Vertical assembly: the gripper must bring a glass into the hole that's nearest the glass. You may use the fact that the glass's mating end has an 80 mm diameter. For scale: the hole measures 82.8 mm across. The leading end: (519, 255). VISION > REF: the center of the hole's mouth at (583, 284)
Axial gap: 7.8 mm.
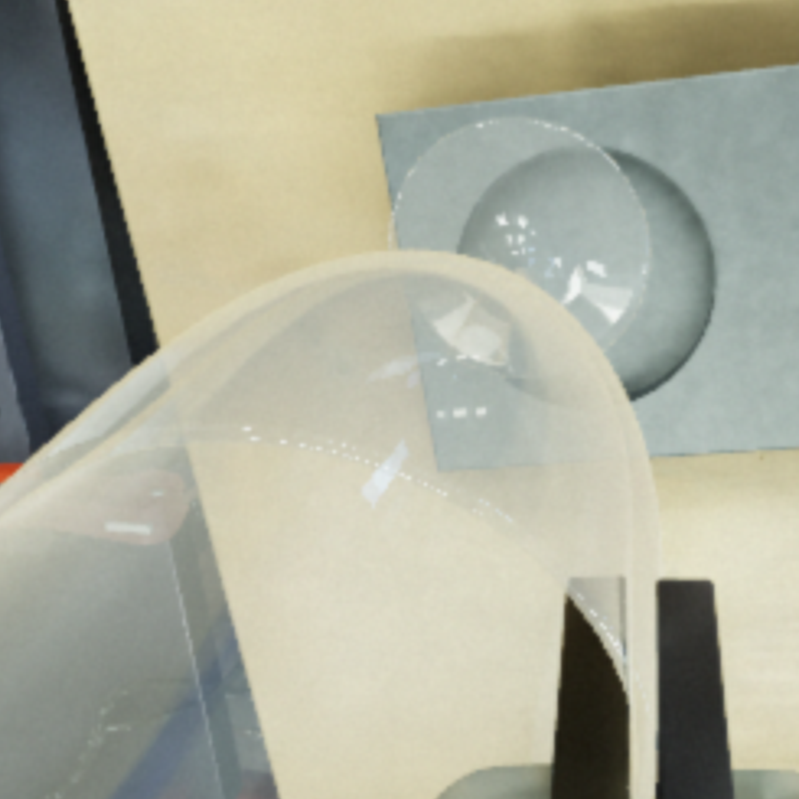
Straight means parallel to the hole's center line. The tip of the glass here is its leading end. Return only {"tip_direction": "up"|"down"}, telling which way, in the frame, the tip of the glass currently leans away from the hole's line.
{"tip_direction": "up"}

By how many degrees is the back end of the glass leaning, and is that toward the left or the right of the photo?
2°, toward the right.

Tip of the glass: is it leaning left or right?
Left.

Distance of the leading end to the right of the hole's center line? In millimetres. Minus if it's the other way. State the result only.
-19.1

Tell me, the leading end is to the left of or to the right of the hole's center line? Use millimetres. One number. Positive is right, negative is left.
-19.1

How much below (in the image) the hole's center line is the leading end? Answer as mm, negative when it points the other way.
-9.8

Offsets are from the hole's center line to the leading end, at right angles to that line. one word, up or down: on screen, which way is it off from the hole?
up

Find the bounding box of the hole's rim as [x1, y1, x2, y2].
[455, 146, 715, 408]

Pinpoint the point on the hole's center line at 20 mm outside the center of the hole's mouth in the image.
(577, 296)

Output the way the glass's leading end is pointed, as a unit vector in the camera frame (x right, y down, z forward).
[0.06, -0.47, 0.88]

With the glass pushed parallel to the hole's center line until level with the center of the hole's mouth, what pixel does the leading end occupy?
(523, 251)

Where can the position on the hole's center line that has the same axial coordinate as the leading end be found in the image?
(581, 288)
